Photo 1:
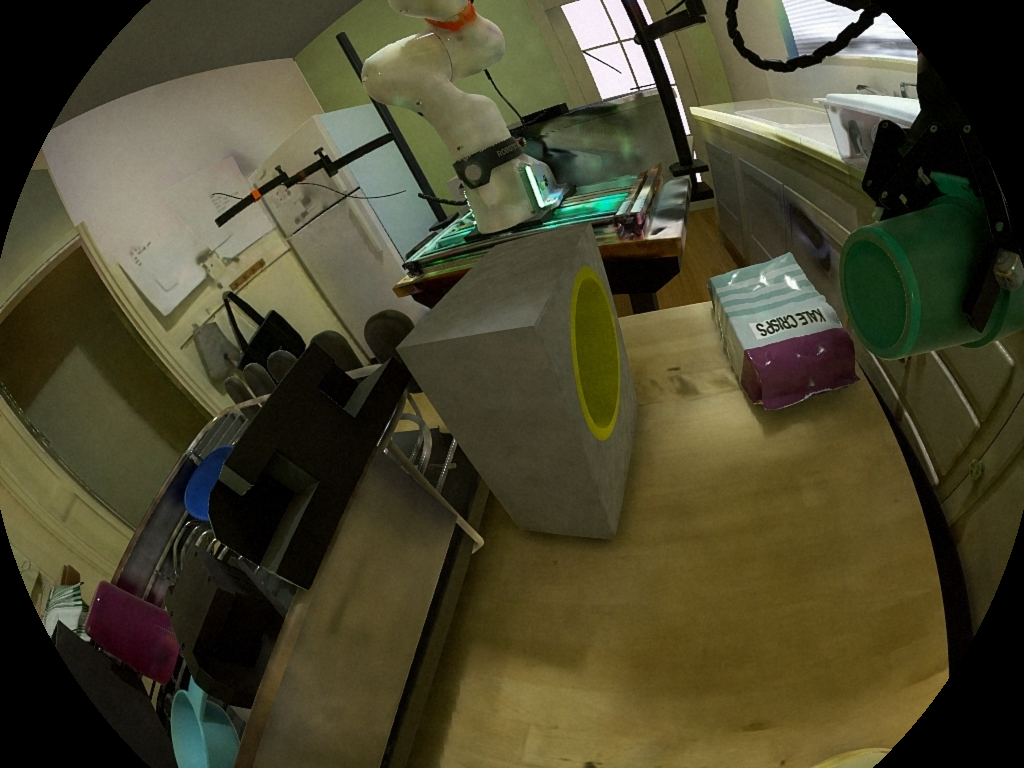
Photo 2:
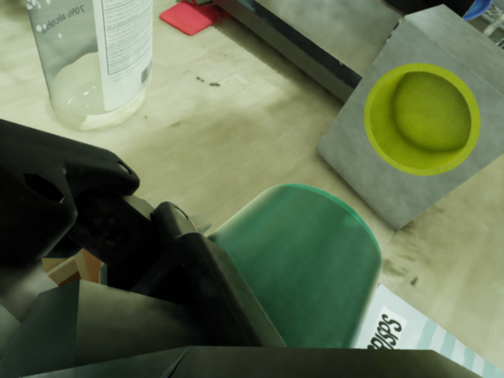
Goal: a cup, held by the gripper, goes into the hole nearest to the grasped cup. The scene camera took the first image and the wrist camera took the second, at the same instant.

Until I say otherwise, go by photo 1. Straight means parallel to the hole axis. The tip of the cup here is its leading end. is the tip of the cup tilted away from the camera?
no

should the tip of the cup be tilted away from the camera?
yes

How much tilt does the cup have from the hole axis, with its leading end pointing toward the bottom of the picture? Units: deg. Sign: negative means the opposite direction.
8.6

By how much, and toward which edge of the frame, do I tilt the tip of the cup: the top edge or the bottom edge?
8.6° toward the top edge

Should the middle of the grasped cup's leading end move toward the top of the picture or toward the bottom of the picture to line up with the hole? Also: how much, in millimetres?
16.8 mm down

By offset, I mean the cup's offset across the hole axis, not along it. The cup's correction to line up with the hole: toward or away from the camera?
Toward

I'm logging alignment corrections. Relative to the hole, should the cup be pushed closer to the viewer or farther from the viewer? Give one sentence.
It should be pushed closer to the viewer.
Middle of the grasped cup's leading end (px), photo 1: [871, 295]
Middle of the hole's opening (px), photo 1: [600, 352]
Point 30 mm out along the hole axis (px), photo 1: [664, 347]
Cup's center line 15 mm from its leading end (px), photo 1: [891, 289]
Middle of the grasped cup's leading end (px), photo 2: [313, 240]
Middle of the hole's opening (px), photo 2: [415, 122]
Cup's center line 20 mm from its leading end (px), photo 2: [291, 270]
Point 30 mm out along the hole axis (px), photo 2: [394, 137]
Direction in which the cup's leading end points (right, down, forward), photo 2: [0.56, -0.54, 0.63]
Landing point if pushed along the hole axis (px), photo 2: [444, 136]
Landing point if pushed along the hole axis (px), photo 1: [603, 317]
